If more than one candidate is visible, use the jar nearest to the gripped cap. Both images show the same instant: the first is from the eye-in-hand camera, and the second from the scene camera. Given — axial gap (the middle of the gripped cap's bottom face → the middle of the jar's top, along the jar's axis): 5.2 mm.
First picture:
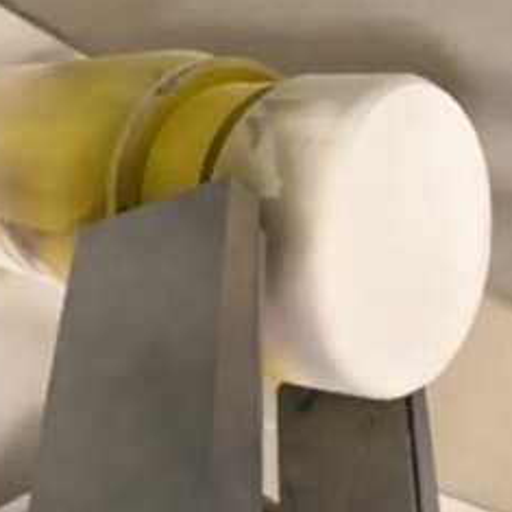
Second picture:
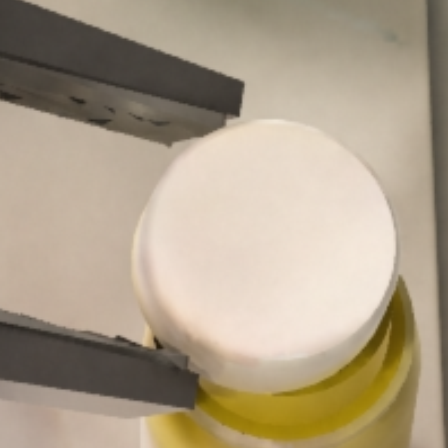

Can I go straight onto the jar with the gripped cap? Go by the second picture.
Not yet. Tilt the gripped cap's back end 5.9° left and 7.1° farther from the camera, pivoting on its leading end. Move the gripped cap 3.4 mm right and 1.2 mm closer to the camera. Then slide it straight on.

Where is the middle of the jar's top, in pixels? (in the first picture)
[293, 201]

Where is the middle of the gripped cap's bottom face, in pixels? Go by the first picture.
[306, 229]

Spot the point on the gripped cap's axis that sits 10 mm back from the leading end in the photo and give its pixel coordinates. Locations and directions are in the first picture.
[386, 235]

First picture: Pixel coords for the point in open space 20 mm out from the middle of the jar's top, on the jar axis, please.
[434, 218]

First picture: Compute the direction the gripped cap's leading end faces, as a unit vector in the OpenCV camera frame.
[-0.79, -0.02, 0.62]

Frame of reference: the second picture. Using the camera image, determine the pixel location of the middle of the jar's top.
[286, 296]

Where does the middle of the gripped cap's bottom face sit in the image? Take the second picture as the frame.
[260, 269]

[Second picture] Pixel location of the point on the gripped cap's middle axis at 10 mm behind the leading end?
[270, 249]

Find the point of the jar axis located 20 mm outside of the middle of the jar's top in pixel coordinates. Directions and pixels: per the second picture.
[291, 235]

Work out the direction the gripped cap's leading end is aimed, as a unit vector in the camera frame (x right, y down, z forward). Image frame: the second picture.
[-0.16, 0.23, 0.96]

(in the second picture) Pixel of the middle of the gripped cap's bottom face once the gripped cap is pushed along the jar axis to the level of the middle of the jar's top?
[259, 284]

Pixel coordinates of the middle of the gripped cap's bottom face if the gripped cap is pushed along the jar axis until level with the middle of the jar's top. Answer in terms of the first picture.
[273, 224]

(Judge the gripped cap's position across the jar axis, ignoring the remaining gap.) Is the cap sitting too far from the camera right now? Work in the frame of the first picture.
No

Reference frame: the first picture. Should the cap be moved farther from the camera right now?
Yes
